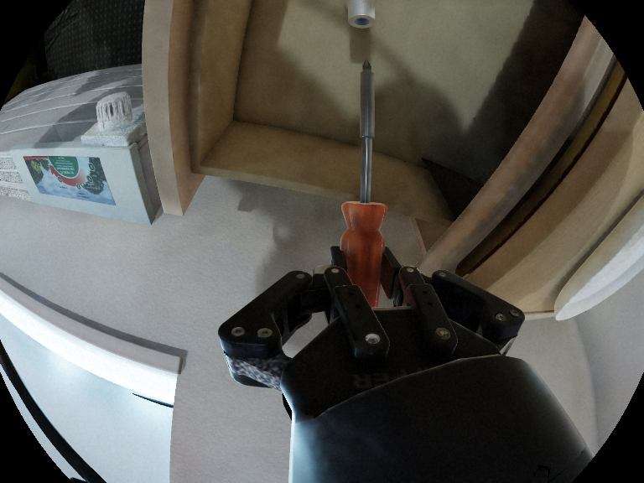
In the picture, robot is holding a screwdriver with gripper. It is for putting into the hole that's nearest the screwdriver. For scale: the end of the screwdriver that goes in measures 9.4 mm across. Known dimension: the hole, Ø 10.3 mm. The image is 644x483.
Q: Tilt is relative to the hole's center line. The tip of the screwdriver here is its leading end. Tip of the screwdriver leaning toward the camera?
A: No
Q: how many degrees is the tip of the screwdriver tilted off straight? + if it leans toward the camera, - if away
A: -4.0°
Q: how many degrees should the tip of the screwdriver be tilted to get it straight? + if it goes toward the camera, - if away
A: +4.0°
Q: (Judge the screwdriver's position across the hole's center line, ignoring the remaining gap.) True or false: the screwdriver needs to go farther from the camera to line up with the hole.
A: False
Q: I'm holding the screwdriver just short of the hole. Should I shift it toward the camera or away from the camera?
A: I should shift it toward the camera.
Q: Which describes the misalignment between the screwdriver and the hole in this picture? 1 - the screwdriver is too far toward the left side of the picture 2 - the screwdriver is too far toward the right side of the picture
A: 2
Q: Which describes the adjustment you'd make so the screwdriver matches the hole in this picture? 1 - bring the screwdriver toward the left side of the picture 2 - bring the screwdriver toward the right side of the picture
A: 1
